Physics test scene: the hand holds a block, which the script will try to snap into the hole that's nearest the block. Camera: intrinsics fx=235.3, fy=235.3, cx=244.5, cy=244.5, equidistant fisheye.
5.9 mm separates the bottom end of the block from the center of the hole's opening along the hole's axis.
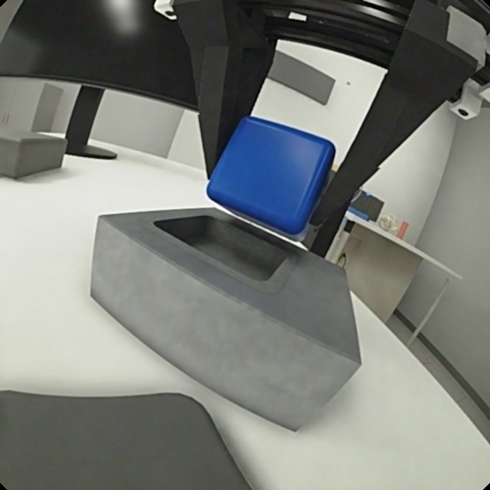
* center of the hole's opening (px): (228, 239)
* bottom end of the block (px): (257, 223)
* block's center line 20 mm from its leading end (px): (276, 182)
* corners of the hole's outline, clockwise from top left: (147, 221), (209, 214), (290, 253), (263, 285)
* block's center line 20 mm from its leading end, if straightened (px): (274, 180)
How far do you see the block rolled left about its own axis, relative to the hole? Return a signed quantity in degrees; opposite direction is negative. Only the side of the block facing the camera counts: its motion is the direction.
0
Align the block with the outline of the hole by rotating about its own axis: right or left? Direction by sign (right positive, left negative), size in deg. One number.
0
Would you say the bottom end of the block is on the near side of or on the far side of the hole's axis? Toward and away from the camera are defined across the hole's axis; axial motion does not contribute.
far side
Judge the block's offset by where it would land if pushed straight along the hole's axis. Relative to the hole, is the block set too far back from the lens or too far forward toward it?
Too far back from the lens, 18.5 mm.
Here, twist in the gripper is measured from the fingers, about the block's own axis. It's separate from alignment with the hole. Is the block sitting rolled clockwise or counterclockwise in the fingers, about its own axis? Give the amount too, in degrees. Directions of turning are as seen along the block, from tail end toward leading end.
1° clockwise
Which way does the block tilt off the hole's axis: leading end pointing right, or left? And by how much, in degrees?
3° left
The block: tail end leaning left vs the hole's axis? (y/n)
no
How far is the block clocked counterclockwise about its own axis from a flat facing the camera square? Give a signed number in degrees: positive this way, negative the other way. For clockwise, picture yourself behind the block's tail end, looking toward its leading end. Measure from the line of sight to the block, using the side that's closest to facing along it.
-14
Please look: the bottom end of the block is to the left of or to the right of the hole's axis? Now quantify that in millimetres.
8.2 mm right
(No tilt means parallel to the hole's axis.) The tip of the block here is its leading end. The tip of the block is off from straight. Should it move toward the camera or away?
away
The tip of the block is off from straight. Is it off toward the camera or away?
toward
